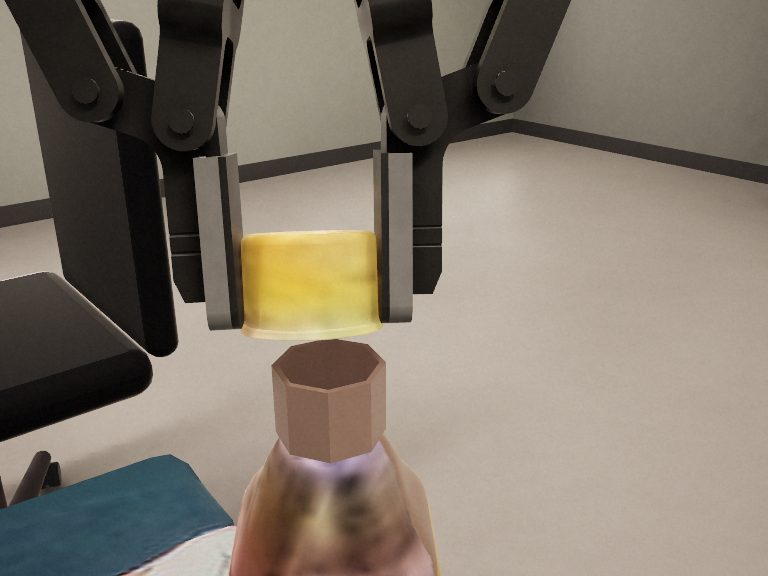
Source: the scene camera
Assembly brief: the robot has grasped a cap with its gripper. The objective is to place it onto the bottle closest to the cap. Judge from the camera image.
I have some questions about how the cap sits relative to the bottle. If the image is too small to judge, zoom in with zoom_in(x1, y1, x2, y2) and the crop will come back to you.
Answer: zoom_in(210, 160, 470, 420)
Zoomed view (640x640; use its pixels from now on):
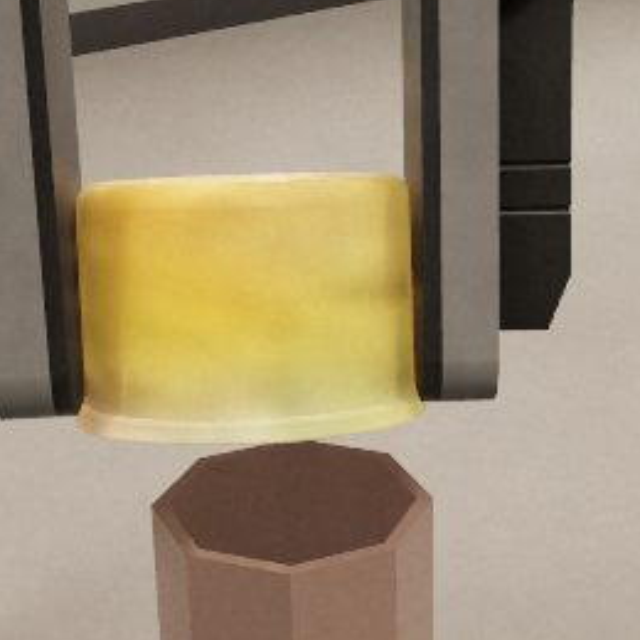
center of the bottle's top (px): [293, 501]
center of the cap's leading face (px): [252, 416]
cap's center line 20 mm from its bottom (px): [243, 202]
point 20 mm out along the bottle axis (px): [286, 308]
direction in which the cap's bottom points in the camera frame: [0.03, 0.99, 0.10]
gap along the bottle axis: 0.92 cm
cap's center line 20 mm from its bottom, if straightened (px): [244, 215]
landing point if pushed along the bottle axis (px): [256, 502]
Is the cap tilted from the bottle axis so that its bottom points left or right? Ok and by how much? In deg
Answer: 0°
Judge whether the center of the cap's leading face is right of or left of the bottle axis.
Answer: left
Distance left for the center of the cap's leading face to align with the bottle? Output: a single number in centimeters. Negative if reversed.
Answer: -0.35
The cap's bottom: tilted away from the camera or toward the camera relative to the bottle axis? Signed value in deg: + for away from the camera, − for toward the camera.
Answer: -17
